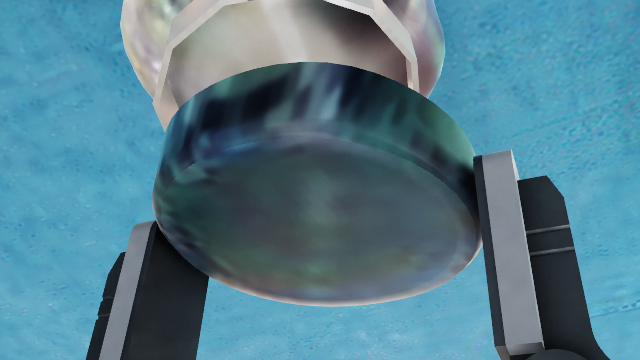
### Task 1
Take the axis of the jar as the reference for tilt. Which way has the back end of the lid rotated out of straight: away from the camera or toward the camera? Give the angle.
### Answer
Away from the camera, 11°

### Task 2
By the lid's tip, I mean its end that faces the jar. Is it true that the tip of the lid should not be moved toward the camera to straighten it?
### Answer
Yes

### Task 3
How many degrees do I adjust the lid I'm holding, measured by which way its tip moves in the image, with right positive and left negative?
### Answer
-5°

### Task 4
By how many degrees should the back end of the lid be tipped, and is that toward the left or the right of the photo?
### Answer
5°, toward the right.

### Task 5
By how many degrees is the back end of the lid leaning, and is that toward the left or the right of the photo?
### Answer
5°, toward the left.

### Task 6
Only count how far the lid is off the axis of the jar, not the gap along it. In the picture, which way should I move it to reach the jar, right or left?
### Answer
left

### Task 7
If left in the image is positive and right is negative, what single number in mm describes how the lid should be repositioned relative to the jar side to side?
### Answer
+6.6 mm

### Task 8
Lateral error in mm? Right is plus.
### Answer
6.6 mm

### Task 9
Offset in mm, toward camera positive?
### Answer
-3.1 mm

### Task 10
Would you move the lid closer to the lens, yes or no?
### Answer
Yes
